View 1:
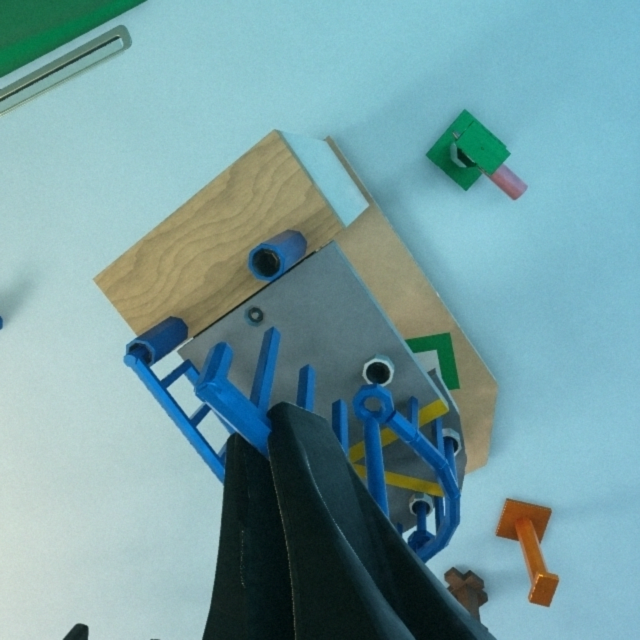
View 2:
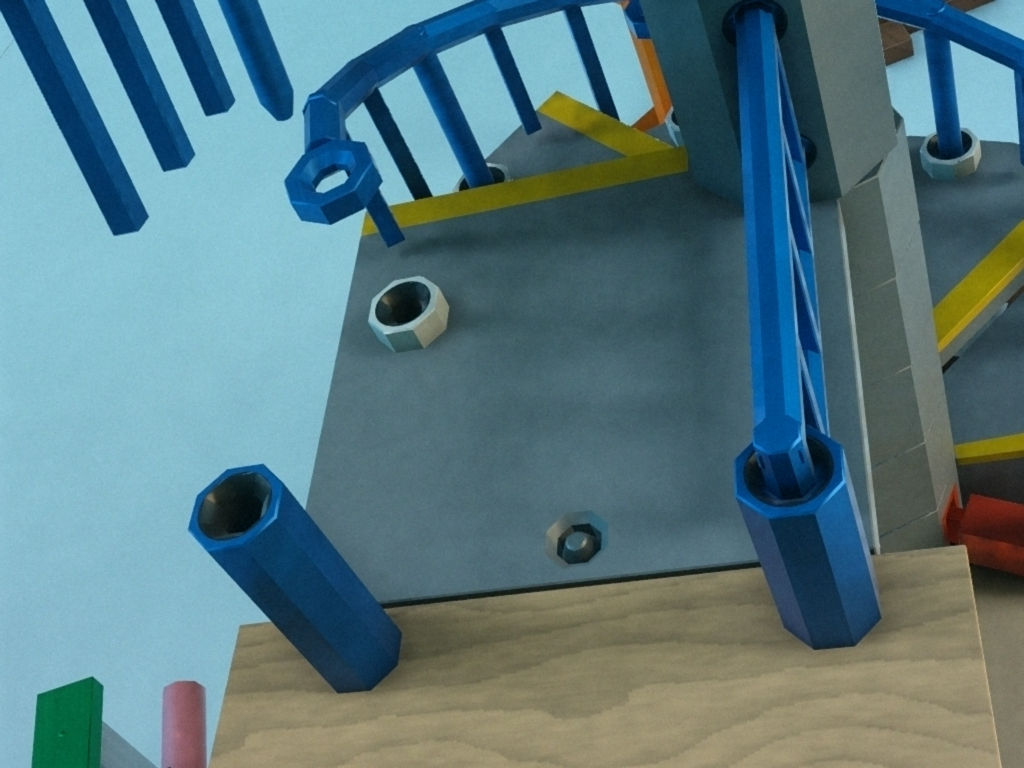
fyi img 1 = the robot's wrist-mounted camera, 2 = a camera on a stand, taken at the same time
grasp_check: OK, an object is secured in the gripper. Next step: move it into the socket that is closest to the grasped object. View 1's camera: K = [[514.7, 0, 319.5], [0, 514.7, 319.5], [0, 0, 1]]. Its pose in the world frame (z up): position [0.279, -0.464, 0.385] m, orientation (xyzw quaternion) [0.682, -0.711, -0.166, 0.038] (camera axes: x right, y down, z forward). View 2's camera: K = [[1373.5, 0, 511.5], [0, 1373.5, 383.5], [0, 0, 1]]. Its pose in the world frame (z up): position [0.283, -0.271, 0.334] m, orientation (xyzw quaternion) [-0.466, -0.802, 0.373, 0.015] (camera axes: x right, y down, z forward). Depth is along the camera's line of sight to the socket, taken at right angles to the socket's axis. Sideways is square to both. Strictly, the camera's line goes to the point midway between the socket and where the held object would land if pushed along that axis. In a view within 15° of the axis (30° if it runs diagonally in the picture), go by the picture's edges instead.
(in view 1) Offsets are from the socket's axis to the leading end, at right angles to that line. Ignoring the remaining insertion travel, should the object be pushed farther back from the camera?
Yes.
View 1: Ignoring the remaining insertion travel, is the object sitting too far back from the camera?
No.
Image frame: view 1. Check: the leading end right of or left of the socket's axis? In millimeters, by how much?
0.1 mm right
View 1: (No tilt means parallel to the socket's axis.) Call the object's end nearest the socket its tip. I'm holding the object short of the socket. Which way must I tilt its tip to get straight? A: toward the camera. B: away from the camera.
B
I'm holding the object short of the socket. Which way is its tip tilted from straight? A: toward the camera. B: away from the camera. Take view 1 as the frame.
A
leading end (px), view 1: x=370, y=418
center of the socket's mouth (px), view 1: x=372, y=406
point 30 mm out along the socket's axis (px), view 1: x=365, y=444
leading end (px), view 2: x=285, y=118
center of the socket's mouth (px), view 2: x=327, y=171
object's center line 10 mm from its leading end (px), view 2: x=263, y=62
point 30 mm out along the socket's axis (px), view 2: x=248, y=34
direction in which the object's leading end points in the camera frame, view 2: [0.28, 0.80, 0.53]
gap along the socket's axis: 13.7 mm
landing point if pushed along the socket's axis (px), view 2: x=320, y=177
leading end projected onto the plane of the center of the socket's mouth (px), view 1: x=372, y=403
